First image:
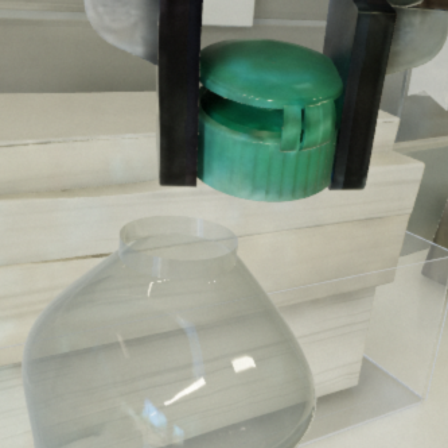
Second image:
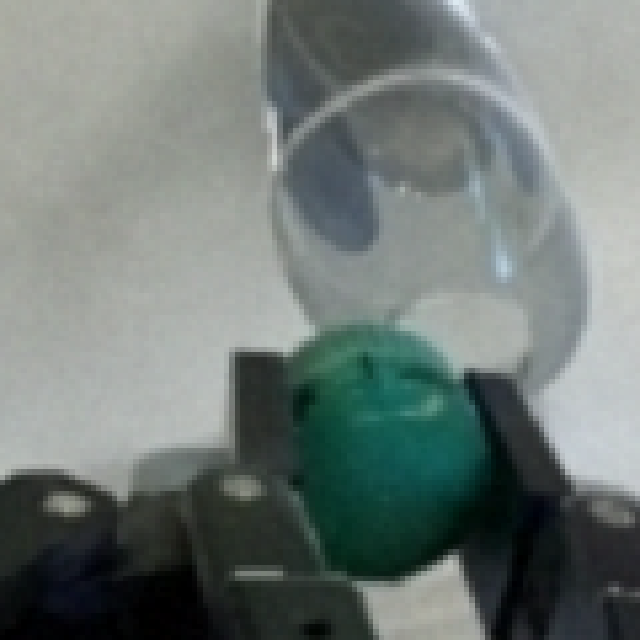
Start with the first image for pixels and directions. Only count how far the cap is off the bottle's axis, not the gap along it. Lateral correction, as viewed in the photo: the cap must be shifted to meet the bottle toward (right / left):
Left
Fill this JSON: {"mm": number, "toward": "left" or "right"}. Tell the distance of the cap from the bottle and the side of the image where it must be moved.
{"mm": 15.0, "toward": "left"}
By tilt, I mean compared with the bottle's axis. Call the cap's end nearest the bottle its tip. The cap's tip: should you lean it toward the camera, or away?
toward
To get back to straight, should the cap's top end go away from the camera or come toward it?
Away
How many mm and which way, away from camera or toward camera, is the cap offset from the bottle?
4.4 mm away from the camera.
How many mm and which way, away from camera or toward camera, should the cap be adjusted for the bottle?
4.4 mm toward the camera.
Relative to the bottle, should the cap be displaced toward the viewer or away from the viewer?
Toward the viewer
